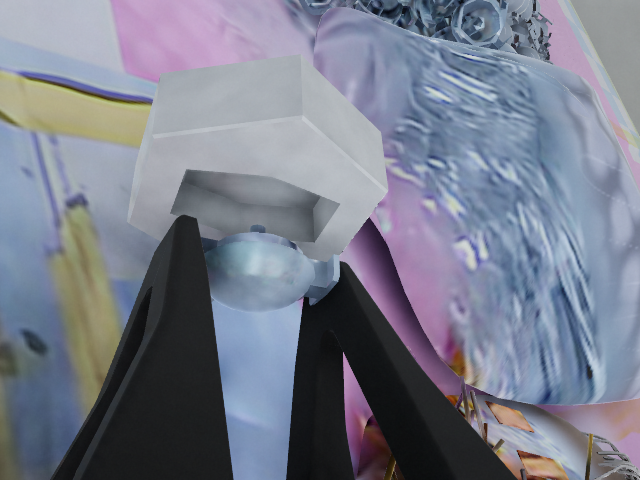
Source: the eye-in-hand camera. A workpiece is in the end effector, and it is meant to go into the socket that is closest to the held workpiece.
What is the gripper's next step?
Tilt the workpiece's tail end 3 degrees towards the camera, pivoting on its leading end. Shift the workpiece 1.6 mm towards the camera. Then guide it straight in.
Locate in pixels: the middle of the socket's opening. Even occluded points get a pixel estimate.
(255, 208)
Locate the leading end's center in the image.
(257, 229)
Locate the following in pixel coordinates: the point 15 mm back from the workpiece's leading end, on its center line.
(255, 289)
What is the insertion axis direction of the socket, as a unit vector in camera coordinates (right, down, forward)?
[-0.04, -0.81, 0.58]
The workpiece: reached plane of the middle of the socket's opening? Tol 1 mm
No
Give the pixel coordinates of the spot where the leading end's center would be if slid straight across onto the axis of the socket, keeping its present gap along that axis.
(254, 224)
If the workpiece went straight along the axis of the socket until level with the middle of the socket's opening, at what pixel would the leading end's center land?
(257, 213)
